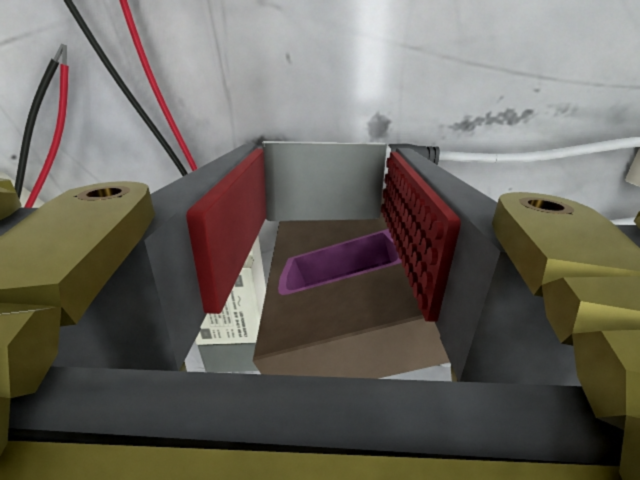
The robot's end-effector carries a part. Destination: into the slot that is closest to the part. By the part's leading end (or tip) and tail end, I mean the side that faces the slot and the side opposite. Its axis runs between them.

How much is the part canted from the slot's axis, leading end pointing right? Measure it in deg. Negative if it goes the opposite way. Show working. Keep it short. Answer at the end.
Leading end at [321, 213]
20 mm back along its center line: [323, 156]
If it were straight, that would be at [302, 161]
The difference has a component of 21.1 px right
At about 2.99 px/mm, that's 21.1 / 2.99 = 7.1 mm
Its tail end leans asin(7.1 / 20) = 21° that way, so its leading end points left
Answer: -21

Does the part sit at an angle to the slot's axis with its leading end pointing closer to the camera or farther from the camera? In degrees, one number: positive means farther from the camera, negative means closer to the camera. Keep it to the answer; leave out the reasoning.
-7

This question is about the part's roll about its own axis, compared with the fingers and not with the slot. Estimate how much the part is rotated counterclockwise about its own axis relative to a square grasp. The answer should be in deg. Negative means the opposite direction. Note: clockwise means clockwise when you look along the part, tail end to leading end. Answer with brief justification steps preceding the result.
Across its leading end, its midline runs from [265, 214] to [375, 212]
Square in the fingers, that would run from [266, 211] to [377, 214]
So it's rolled about 9° counterclockwise
Answer: 9

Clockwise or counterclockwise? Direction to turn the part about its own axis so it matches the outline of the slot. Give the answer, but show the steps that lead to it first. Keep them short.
Across its leading end, its midline runs from [265, 214] to [375, 212]
Matched to the slot, that would run from [266, 212] to [377, 214]
So it's rolled about 8° counterclockwise
Answer: clockwise

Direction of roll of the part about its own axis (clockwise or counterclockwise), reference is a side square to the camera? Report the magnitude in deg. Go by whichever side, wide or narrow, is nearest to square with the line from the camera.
counterclockwise, 8 degrees
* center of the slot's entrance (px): [339, 260]
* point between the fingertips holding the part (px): [325, 183]
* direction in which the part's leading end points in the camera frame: [-0.02, 0.93, 0.36]
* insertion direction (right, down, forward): [0.32, 0.81, 0.49]
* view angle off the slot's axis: 56 degrees
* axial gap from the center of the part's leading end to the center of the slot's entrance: 22.0 mm
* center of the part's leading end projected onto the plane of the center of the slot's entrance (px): [339, 260]
